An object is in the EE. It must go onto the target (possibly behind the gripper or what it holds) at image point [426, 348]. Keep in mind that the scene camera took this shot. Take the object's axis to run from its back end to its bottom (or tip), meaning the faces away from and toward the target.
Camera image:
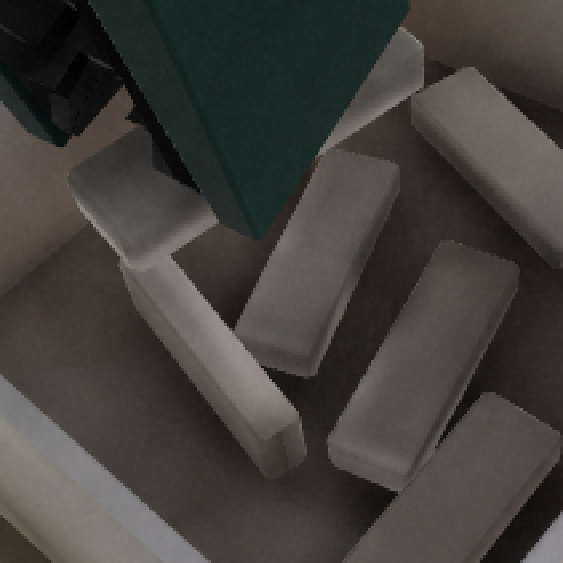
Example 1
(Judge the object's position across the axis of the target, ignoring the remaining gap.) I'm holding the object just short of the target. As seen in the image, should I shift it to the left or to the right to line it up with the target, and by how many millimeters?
To the right, 15 mm
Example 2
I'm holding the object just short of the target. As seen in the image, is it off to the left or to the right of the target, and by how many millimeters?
To the left, 15 mm
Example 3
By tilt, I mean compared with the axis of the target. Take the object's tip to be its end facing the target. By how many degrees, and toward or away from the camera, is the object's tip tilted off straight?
1.8 degrees, away from the camera.
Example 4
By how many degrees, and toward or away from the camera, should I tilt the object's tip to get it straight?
1.8 degrees, toward the camera.
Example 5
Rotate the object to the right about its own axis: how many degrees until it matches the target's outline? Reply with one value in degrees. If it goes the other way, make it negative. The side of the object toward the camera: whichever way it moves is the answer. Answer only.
25.4
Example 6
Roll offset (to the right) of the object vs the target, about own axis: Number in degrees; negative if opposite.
-25.4
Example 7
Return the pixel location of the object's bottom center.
(255, 148)
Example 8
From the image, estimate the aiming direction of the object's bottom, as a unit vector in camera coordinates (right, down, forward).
[0.13, 0.51, 0.85]
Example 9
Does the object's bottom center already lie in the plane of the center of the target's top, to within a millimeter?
no
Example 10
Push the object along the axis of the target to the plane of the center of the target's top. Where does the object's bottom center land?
(297, 366)
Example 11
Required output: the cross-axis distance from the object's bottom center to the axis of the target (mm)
15 mm
